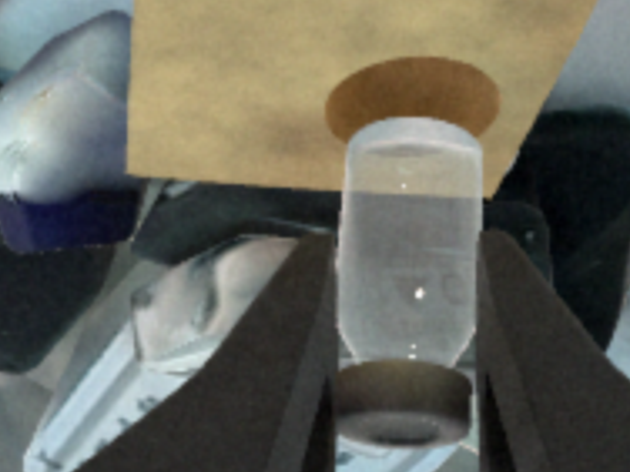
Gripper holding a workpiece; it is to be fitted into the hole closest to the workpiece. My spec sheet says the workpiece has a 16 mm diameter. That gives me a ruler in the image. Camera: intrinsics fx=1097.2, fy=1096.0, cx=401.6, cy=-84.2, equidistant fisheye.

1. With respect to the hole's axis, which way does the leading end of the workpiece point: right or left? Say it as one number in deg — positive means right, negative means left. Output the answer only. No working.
+7
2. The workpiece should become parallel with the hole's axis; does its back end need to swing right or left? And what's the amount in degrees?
7 degrees right
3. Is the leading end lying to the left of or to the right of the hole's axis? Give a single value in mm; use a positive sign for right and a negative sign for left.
0
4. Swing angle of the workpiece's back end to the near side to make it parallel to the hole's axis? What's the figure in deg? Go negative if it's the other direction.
-1
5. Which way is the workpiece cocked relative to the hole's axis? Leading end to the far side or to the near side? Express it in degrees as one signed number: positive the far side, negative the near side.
+1
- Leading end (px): [414, 155]
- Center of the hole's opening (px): [413, 110]
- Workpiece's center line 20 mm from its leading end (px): [407, 308]
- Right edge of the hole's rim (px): [501, 101]
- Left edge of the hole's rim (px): [324, 118]
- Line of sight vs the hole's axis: 56 degrees
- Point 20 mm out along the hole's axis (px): [426, 256]
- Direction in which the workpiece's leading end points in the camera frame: [0.05, -0.71, 0.71]
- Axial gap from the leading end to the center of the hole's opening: 6 mm
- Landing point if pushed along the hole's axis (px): [410, 110]
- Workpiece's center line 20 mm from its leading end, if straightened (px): [429, 308]
